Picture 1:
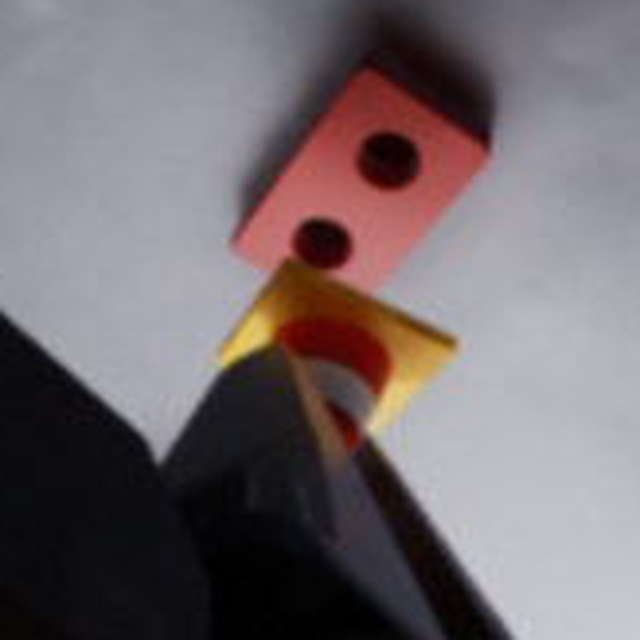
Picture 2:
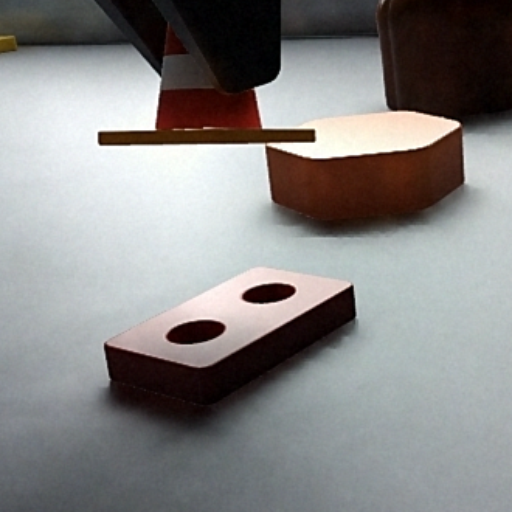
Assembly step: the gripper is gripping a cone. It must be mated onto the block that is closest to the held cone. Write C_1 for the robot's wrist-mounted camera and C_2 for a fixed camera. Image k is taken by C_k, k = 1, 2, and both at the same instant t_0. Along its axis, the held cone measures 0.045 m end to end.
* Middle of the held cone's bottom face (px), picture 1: [334, 345]
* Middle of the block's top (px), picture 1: [354, 203]
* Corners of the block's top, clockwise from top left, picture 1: [359, 60], [495, 152], [350, 326], [226, 250]
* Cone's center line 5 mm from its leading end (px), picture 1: [326, 371]
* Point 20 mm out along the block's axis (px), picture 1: [334, 271]
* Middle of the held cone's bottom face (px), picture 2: [209, 144]
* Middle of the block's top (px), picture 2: [232, 311]
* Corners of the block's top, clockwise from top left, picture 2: [97, 344], [254, 264], [357, 281], [205, 370]
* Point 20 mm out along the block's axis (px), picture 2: [218, 206]
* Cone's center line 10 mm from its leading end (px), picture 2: [207, 87]
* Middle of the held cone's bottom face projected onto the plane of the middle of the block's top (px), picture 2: [230, 298]
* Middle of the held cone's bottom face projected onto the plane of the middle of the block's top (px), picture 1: [363, 240]
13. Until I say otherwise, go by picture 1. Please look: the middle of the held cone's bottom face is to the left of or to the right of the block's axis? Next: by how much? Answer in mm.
Right, 3.0 mm
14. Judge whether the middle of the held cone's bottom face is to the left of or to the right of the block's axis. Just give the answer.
Right
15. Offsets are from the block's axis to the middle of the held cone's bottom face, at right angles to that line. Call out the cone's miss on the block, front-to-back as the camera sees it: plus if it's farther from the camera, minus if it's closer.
+6.4 mm
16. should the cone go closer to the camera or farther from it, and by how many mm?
closer to the camera, 6.4 mm
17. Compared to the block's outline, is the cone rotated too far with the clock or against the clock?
against
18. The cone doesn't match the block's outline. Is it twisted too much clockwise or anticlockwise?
anticlockwise
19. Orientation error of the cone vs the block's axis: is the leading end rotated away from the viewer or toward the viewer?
Toward
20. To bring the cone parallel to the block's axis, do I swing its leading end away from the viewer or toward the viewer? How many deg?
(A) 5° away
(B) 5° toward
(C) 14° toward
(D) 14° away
D
